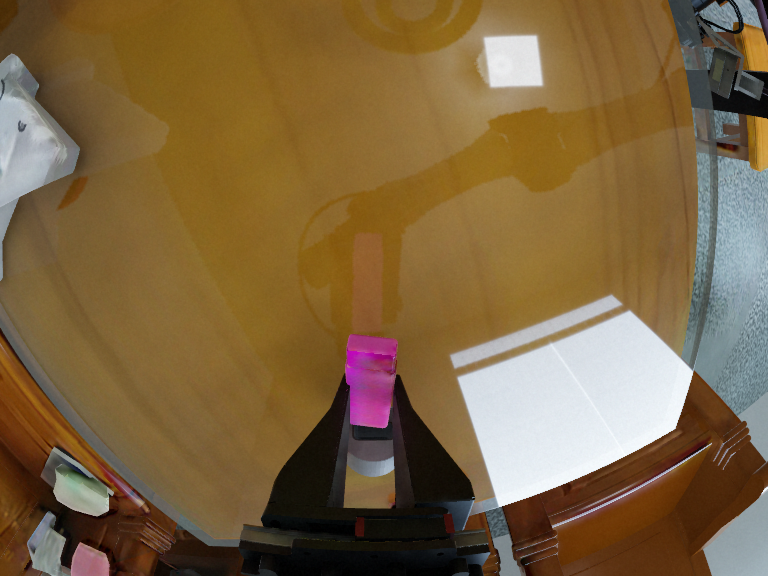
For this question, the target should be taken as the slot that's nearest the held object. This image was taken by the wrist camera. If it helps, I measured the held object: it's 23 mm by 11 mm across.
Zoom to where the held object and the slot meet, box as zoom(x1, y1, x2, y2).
zoom(280, 300, 430, 450)
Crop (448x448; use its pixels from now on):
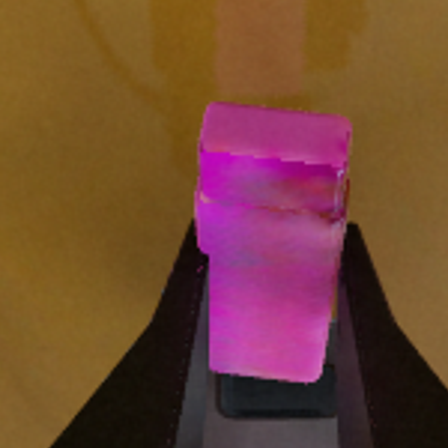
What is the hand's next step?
Swing the held object's tail end 2.5 degrees away from the camera, pivoting on its leading end. Turn it 7.6 degrees counterclockwise, as seen from its tail end. Move the held object 3.4 mm right and 1.9 mm towards the camera. Then guide it straight in.
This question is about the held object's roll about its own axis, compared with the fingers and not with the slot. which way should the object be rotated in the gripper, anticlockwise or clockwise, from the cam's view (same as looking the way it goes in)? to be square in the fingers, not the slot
anticlockwise
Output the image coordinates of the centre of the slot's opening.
(279, 391)
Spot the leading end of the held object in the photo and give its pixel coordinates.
(264, 357)
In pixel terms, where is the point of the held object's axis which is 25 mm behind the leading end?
(267, 302)
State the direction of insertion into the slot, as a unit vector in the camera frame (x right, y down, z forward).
[-0.05, 0.73, 0.68]
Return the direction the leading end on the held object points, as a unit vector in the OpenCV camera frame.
[-0.06, 0.70, 0.71]
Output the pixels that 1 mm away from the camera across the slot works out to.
4.3
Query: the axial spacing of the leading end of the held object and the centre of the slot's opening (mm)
12.0 mm
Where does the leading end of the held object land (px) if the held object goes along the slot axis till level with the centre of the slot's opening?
(263, 382)
